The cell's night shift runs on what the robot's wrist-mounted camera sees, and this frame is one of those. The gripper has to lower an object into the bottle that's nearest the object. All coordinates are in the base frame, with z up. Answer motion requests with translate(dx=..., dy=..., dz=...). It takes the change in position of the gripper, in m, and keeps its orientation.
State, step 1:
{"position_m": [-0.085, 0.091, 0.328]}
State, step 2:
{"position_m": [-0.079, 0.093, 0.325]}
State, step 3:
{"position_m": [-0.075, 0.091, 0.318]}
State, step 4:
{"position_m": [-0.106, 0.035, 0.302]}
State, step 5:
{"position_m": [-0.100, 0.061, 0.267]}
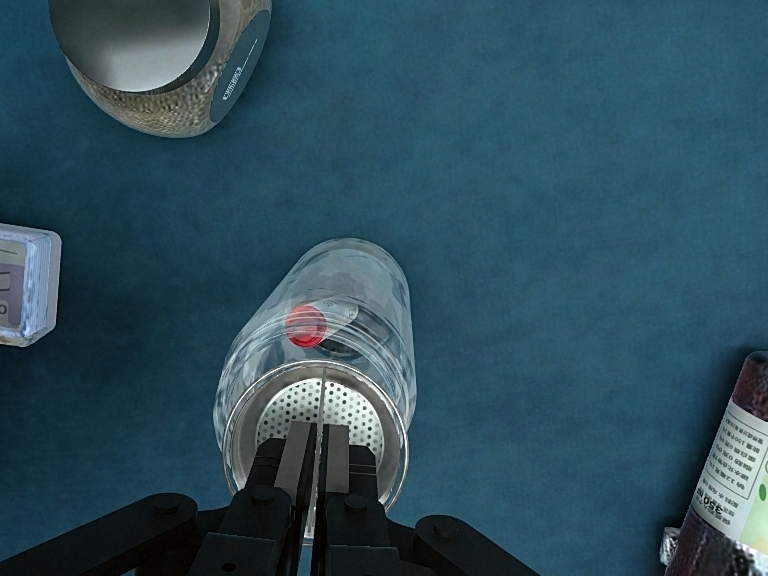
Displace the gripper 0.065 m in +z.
translate(dx=0.000, dy=0.000, dz=0.065)
